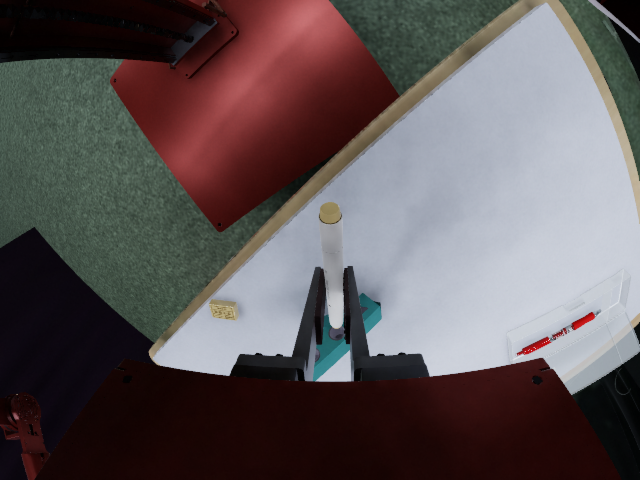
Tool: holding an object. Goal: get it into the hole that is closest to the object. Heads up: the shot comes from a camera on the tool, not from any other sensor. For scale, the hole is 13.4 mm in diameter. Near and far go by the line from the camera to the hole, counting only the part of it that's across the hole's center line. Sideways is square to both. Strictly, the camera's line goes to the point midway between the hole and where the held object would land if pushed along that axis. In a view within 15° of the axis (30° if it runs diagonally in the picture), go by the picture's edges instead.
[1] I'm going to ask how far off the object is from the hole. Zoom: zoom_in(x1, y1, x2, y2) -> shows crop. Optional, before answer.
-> zoom_in(280, 280, 380, 380)
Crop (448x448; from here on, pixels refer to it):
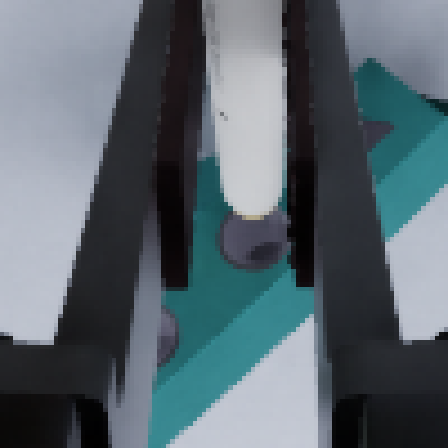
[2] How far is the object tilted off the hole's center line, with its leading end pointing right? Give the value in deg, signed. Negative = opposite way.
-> -8
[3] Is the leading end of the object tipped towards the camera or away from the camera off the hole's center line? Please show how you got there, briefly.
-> Leading end at [253, 197]
50 mm back along its center line: [247, 85]
If it were straight, that would be at [197, 76]
The difference has a component of 26.7 px towards the camera
At about 5.19 px/mm, that's 26.7 / 5.19 = 5.1 mm
Its back end leans asin(5.1 / 50) = 6° that way, so its leading end points away from the camera
Final answer: Away
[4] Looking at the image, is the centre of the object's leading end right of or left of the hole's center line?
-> Right
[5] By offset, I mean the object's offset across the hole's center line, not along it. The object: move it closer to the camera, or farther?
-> Closer
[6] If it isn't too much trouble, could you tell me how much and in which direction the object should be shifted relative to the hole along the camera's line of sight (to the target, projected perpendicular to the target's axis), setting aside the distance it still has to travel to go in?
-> 2.4 mm toward the camera
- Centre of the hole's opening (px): [254, 235]
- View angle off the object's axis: 22°
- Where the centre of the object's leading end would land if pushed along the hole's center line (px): [263, 219]
